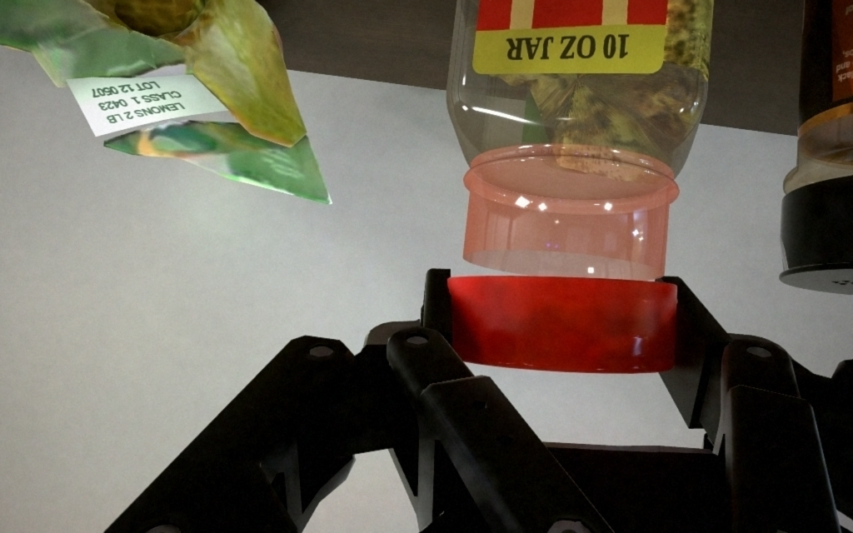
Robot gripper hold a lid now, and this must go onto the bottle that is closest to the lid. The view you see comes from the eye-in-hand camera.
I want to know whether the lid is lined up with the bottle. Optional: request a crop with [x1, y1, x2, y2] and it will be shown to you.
[380, 60, 790, 470]
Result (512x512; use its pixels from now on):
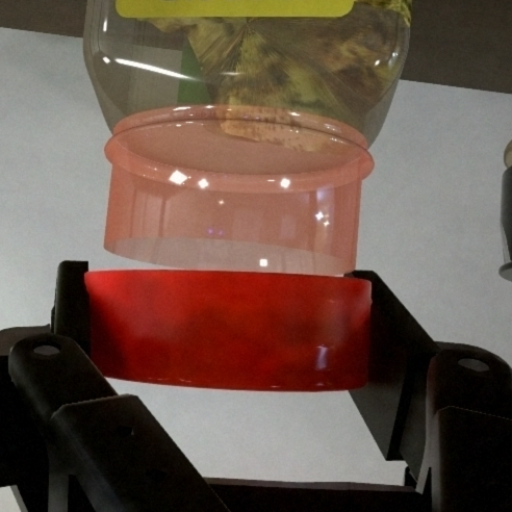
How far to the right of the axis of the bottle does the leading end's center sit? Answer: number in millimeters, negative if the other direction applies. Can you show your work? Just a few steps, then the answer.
Leading end at (222, 277), bottle at (233, 167)
Gap along the axis ≈ 21.9 mm
Pushed straight on, it lands at (232, 170)
Its miss has a component of 0.7 px left
Scale that way ≈ 5.09 px/mm
Offset = 0.7 / 5.09 = 0.1 mm
Final answer: -0.1
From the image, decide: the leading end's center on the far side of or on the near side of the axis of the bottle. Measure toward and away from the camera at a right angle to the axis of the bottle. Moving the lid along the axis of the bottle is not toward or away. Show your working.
Leading end at (222, 277), bottle at (233, 167)
Gap along the axis ≈ 21.9 mm
Pushed straight on, it lands at (232, 170)
Its miss has a component of 3.5 px to the far side
Scale that way ≈ 1.24 px/mm
Offset = 3.5 / 1.24 = 2.8 mm
Final answer: Far side
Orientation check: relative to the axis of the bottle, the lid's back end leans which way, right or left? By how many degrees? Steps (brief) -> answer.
Leading end at (222, 277)
20 mm back along its center line: (219, 378)
If it were straight, that would be at (213, 378)
The difference has a component of 6.5 px right
At about 5.19 px/mm, that's 6.5 / 5.19 = 1.3 mm
Its back end leans asin(1.3 / 20) = 4° that way, so its leading end points left
Final answer: 4° right
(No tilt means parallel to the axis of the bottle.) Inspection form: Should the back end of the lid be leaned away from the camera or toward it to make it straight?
The back end should be leaned 4° toward the camera.
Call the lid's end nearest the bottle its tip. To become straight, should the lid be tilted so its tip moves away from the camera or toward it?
It should be tilted so its tip moves away from the camera.
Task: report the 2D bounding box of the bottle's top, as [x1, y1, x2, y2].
[103, 127, 373, 196]
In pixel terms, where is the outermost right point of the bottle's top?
(373, 175)
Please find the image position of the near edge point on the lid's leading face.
(223, 270)
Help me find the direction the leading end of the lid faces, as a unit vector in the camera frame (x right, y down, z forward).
[0.04, -1.00, 0.06]
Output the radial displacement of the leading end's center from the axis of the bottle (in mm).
2.8
